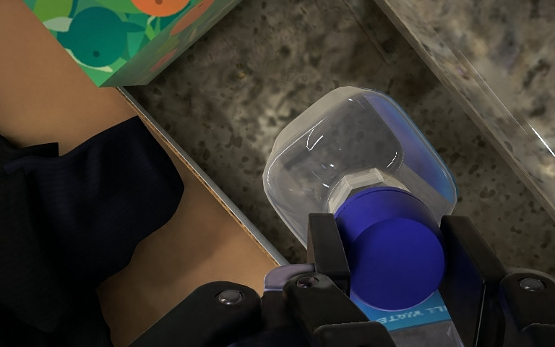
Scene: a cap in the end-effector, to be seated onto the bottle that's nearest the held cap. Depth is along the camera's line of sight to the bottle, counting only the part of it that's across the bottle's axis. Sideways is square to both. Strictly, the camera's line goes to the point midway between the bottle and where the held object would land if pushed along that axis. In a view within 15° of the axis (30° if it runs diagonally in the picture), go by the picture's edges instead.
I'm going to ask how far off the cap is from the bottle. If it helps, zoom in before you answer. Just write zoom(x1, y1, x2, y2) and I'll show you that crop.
zoom(240, 120, 450, 330)
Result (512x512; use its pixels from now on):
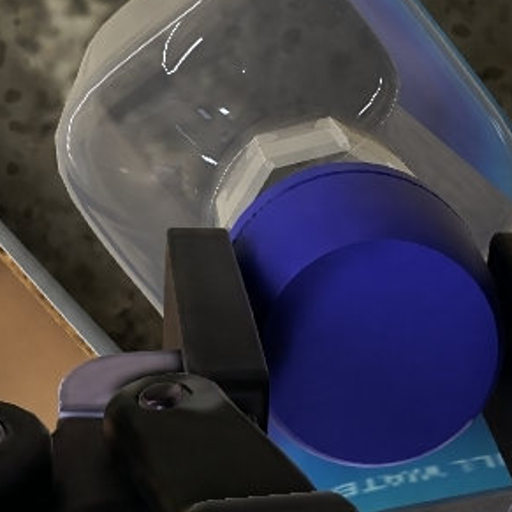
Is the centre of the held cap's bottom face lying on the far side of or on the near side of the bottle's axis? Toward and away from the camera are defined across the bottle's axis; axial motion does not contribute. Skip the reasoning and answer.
far side
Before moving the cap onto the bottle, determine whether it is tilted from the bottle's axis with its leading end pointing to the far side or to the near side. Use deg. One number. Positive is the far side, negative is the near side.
-4
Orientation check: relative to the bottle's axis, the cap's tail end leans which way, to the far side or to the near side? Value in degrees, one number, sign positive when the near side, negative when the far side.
-4
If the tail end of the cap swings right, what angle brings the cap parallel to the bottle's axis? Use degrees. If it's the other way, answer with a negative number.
0
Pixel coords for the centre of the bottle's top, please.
[330, 245]
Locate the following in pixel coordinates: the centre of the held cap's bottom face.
[344, 288]
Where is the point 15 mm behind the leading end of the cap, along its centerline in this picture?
[367, 332]
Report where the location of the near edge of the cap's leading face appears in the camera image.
[286, 173]
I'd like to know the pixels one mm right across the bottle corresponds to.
8.3
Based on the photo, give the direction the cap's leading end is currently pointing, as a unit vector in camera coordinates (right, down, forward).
[0.00, -0.22, 0.98]
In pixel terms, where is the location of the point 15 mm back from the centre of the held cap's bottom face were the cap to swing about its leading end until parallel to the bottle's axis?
[362, 324]
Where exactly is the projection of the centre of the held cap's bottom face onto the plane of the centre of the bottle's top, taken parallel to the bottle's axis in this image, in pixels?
[341, 280]
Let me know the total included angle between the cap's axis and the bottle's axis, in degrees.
4
